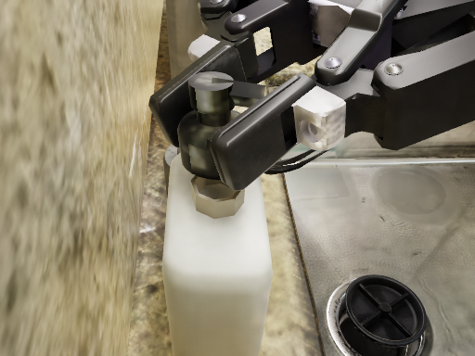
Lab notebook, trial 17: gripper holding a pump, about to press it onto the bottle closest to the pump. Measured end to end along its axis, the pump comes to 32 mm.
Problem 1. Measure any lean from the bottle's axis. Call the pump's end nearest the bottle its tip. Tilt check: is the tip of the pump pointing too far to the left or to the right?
right

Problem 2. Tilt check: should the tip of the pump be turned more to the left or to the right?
left

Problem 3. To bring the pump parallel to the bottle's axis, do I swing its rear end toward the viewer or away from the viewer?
toward

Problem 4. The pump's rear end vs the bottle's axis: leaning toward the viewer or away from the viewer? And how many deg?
away, 6 degrees

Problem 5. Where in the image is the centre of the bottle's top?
[217, 182]

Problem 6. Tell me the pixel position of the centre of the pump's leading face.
[217, 160]

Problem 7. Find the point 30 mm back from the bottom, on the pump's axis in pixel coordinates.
[210, 81]

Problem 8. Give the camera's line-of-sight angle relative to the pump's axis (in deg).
54 degrees

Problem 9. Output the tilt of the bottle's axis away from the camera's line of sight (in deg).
45 degrees

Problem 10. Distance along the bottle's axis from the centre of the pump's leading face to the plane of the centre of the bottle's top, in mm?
11 mm

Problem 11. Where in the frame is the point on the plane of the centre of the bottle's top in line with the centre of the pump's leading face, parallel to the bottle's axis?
[217, 181]

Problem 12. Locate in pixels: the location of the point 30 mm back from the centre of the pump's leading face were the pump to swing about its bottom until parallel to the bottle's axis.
[217, 87]
